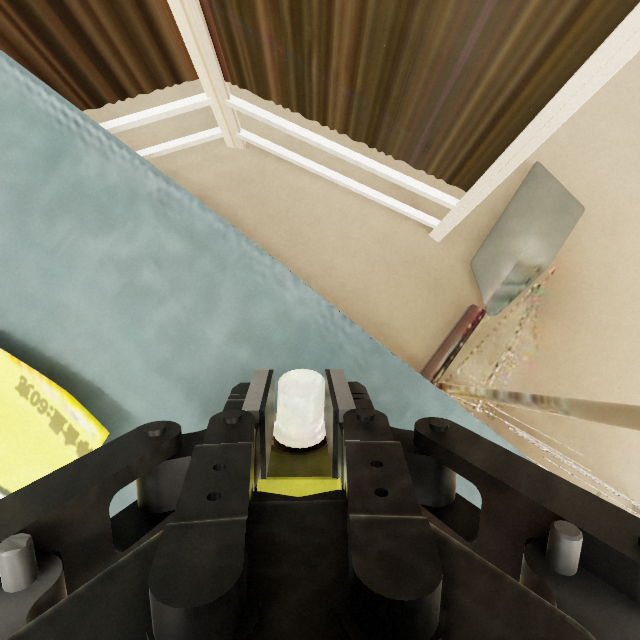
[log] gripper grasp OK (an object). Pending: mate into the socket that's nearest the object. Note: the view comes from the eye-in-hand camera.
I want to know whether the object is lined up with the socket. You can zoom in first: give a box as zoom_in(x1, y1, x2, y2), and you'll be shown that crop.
zoom_in(220, 350, 350, 480)
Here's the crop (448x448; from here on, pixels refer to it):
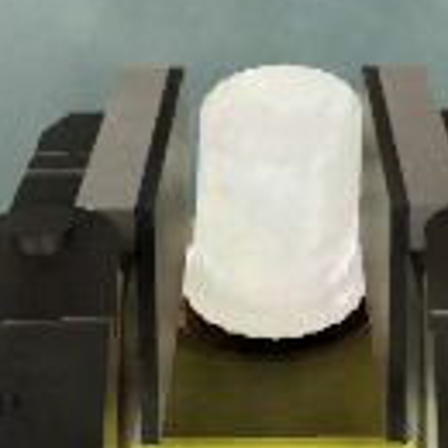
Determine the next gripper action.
Swing the object's tail end 4° to the left and 11° away from the viewer, pivoting on its leading end. Shift the object 3.1 mm away from the viewer. Then push it straight in.
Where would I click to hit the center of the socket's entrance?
(277, 308)
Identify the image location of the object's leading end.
(274, 285)
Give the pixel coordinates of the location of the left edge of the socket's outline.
(179, 317)
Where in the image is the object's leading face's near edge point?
(277, 345)
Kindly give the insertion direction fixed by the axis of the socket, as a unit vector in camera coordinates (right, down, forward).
[0.06, 0.98, 0.18]
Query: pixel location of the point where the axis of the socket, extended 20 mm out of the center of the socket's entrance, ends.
(264, 134)
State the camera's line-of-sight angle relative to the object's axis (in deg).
54°
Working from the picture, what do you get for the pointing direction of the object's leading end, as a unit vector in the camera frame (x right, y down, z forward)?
[-0.02, 0.94, 0.35]
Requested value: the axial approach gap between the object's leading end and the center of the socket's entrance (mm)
4.2 mm
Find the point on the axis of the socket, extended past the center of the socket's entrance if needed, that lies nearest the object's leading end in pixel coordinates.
(274, 273)
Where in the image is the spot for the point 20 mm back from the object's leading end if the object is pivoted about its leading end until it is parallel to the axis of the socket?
(262, 106)
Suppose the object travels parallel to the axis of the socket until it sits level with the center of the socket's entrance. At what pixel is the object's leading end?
(277, 321)
